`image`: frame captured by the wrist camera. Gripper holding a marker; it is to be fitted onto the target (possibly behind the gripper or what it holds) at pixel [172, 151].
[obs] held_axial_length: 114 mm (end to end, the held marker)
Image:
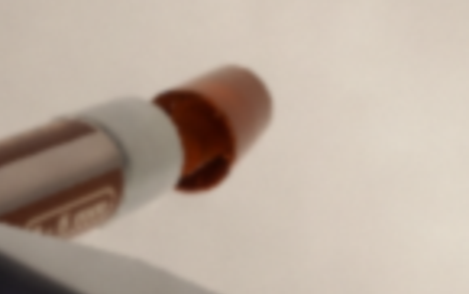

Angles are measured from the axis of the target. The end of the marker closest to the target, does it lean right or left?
It leans right.

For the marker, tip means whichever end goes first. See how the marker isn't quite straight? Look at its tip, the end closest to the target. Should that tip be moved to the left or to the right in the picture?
Left

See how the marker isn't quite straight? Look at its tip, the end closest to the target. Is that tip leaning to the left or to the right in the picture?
Right

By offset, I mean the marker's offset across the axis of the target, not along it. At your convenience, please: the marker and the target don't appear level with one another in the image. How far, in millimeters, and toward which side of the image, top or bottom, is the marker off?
Toward the top, 3 mm

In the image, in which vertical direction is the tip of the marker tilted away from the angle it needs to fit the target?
Down

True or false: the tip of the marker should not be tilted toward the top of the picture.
False

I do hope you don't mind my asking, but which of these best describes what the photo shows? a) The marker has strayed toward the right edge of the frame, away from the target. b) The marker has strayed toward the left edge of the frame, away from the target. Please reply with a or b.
b

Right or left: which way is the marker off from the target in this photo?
It's off to the left.

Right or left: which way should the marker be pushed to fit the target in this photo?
It should be pushed to the right.
